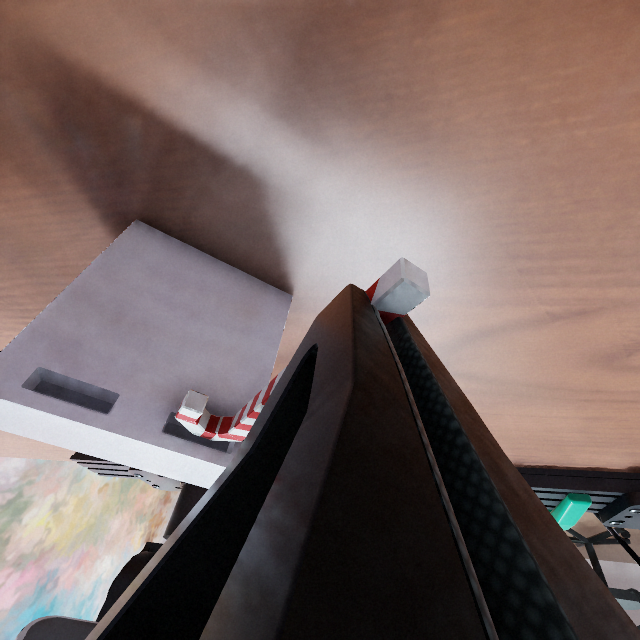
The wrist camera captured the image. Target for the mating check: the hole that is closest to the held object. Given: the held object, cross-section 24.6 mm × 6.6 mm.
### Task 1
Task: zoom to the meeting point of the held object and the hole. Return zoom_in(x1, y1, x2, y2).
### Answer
zoom_in(110, 270, 340, 500)
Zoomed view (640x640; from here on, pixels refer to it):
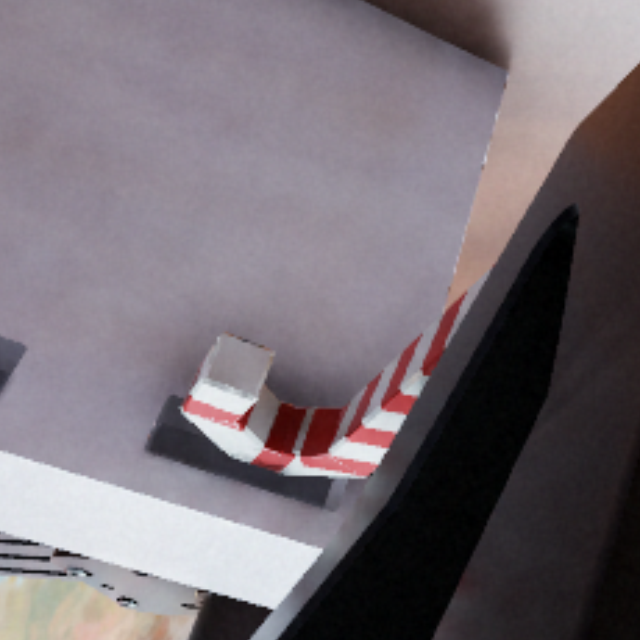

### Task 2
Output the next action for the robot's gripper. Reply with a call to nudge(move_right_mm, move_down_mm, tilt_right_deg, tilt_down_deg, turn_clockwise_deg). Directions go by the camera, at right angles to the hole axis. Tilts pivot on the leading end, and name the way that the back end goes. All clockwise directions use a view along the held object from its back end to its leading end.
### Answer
nudge(-0.9, 1.4, -3, -1, 0)

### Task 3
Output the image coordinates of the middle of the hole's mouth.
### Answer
(253, 453)

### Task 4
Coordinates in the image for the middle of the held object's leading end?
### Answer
(265, 442)

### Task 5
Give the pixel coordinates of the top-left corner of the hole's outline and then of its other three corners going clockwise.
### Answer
(169, 393), (355, 456), (337, 513), (141, 450)

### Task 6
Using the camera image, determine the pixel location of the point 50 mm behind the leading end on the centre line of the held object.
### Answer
(420, 280)

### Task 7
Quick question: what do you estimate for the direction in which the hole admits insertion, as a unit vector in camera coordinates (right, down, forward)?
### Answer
[-0.48, 0.56, 0.67]

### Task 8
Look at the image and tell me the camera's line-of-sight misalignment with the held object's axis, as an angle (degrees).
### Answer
23°

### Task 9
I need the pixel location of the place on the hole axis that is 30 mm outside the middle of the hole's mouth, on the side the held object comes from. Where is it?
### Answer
(318, 364)

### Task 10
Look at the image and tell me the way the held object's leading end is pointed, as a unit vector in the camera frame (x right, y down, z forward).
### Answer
[-0.53, 0.53, 0.66]

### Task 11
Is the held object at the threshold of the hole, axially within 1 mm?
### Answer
Yes

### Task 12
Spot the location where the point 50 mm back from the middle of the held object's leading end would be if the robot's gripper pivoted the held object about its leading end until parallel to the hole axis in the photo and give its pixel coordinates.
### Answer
(394, 266)

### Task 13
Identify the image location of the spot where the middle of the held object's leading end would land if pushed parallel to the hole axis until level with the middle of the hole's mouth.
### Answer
(263, 444)

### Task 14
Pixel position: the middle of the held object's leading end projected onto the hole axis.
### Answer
(255, 451)

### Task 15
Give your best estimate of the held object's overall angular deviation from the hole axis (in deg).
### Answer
3°
